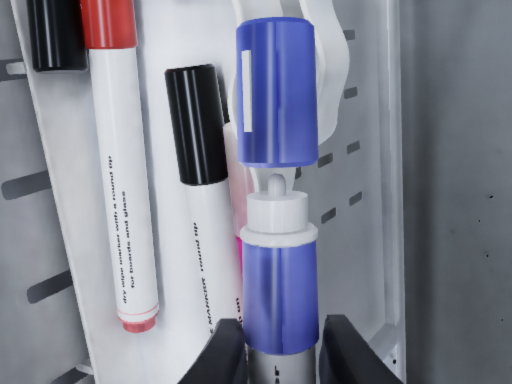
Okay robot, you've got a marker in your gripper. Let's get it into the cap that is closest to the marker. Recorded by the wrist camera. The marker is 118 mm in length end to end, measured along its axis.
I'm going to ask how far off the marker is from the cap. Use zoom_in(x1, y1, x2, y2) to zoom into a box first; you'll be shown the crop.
zoom_in(180, 80, 480, 380)
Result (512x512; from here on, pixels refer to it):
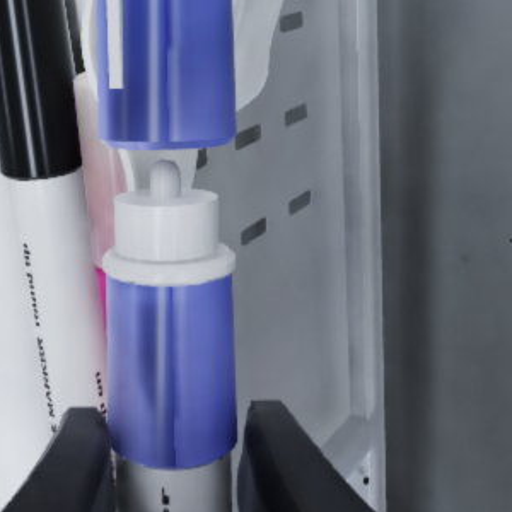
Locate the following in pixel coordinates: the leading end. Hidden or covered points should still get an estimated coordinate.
(164, 159)
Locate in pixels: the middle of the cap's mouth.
(167, 144)
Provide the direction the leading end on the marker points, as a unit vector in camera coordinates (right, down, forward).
[-0.03, -0.98, -0.17]
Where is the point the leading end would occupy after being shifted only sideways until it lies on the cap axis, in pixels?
(168, 159)
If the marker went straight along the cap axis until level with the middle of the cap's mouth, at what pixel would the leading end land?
(164, 143)
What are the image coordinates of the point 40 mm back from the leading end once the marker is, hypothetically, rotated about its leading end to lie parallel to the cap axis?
(171, 455)
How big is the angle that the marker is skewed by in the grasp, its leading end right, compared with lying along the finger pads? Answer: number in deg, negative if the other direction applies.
-1
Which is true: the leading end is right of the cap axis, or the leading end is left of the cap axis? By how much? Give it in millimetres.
0 mm
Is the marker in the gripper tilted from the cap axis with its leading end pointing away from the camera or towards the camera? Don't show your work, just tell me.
Towards
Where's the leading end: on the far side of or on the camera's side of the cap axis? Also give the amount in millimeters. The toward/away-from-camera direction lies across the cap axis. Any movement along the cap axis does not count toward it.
Can't tell exactly from this view: somewhere between 6 mm to the camera's side and 5 mm to the far side. A closer look or another angle would help.
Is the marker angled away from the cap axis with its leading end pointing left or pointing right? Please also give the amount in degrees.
0°
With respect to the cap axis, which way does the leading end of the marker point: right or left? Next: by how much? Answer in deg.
0°
